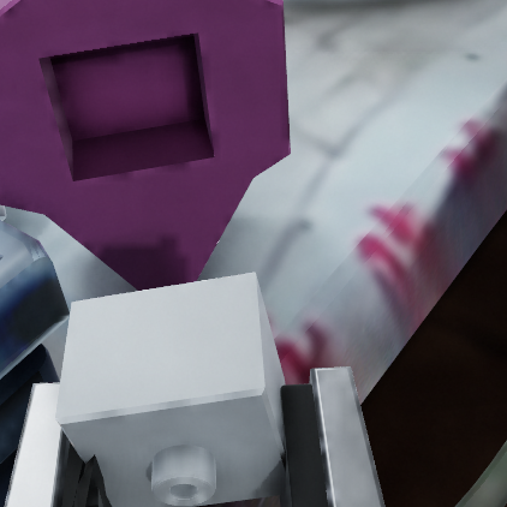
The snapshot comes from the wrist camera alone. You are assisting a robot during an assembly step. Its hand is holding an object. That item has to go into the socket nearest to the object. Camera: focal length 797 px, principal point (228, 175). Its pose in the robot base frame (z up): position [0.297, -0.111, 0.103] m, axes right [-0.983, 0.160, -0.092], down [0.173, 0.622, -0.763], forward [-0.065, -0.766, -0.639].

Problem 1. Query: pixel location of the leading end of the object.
(184, 340)
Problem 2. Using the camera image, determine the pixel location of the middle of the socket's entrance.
(132, 111)
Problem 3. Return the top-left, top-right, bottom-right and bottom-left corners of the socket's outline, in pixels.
(38, 58), (198, 32), (214, 157), (73, 181)
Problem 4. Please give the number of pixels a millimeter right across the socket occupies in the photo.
7.6
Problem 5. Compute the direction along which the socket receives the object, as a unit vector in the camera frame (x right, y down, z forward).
[-0.16, -0.62, 0.77]
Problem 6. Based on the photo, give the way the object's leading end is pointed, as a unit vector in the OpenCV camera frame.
[-0.04, -0.66, 0.75]
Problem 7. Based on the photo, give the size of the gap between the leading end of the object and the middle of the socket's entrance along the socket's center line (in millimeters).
36 mm
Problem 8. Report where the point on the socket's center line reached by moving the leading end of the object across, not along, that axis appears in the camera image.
(157, 317)
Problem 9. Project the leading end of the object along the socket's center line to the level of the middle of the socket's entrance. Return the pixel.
(153, 134)
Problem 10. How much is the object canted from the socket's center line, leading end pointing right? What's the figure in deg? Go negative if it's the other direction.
7.2
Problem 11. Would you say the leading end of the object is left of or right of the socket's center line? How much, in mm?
right, 2 mm
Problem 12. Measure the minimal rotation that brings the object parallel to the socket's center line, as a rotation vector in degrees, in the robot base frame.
[2, 0, 7]
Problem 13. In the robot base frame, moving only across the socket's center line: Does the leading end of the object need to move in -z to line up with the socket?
no
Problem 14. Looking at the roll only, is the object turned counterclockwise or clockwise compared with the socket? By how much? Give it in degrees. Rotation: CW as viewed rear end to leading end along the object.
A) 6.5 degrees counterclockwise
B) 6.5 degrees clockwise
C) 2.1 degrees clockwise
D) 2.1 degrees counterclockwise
A
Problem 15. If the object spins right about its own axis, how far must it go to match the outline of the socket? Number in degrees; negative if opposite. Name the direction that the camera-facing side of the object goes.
6.5
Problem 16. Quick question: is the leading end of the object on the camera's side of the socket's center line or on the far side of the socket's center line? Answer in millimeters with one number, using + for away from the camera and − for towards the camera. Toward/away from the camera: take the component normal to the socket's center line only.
4
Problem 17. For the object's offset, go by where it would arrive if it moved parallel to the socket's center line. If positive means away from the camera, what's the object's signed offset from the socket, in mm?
+4 mm
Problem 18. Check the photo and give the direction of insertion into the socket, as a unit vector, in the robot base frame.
[0.00, -1.00, 0.00]
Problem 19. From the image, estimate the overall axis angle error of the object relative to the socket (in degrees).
7.5 degrees
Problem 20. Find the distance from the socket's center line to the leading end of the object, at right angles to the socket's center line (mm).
5 mm
